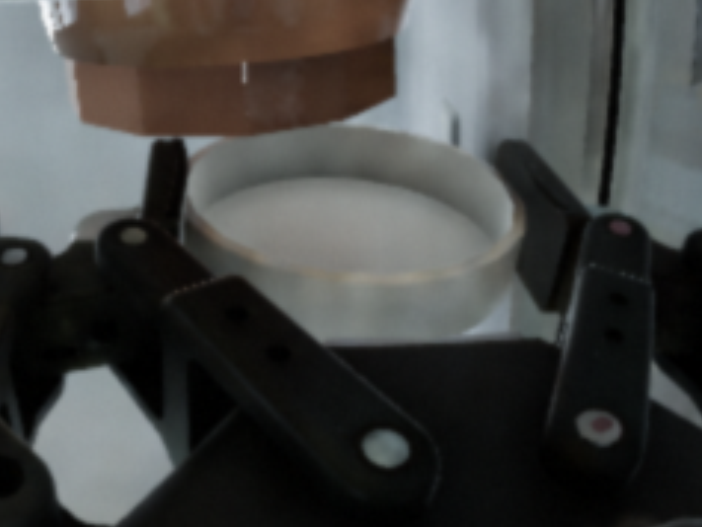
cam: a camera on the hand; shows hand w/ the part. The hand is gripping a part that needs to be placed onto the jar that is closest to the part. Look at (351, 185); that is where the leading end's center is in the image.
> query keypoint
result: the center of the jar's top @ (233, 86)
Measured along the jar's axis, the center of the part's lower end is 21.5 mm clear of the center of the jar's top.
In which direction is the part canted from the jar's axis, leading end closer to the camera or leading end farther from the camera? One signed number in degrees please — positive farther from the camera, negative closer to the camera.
-4

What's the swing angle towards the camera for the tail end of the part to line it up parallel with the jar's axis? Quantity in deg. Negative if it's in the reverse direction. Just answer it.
4

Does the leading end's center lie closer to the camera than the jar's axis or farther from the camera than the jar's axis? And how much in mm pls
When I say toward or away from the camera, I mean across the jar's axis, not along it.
Unclear from this view: somewhere between 8.0 mm closer and 2.0 mm farther. A closer look or another angle would help.

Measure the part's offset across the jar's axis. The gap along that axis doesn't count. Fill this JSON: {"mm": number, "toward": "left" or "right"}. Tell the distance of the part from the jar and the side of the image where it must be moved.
{"mm": 23.4, "toward": "left"}

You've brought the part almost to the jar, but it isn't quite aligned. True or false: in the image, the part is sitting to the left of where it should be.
False

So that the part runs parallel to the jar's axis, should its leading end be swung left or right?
Left

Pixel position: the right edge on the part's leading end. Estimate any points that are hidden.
(519, 191)

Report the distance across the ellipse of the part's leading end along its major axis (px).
354

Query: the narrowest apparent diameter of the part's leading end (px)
159

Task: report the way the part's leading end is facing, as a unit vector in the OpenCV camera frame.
[0.00, -0.91, -0.41]

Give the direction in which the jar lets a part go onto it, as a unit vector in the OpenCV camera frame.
[-0.09, -0.94, -0.34]

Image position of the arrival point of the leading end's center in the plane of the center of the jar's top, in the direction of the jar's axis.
(349, 84)

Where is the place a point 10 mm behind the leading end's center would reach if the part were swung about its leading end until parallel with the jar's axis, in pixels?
(351, 228)
